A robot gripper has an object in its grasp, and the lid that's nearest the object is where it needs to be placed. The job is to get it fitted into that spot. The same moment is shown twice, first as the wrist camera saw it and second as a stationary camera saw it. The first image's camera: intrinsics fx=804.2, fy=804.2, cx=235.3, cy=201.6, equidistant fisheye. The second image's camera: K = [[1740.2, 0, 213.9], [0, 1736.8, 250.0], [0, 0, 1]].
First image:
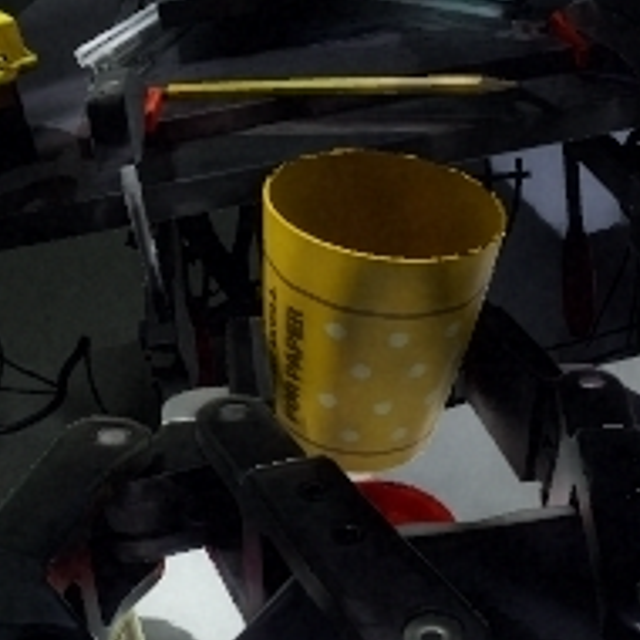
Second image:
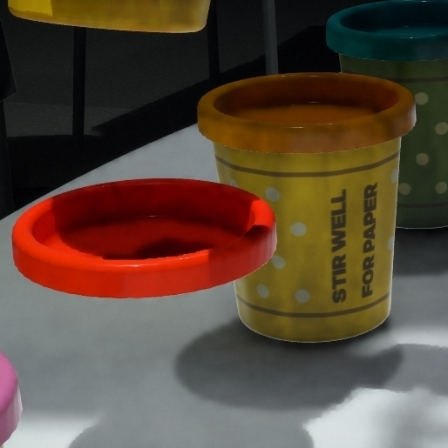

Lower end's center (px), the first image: (350, 419)
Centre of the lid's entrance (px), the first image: (360, 549)
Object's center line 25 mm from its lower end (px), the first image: (366, 329)
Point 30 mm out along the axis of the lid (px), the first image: (350, 462)
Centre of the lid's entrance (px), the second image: (143, 218)
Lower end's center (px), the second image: (106, 24)
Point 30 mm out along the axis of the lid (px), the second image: (132, 68)
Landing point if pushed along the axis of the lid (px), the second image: (121, 213)
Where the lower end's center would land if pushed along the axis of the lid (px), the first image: (364, 531)
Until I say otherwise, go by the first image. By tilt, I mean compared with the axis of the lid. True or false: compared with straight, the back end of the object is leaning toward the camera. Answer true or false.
true
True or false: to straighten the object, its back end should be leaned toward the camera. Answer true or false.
false
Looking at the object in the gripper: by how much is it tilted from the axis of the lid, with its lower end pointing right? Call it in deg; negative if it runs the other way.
-13.0
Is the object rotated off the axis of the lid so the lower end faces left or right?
Left
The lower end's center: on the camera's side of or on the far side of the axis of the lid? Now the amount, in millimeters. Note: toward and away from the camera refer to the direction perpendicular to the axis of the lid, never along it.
6.0 mm to the far side
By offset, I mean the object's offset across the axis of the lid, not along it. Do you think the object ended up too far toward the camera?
No
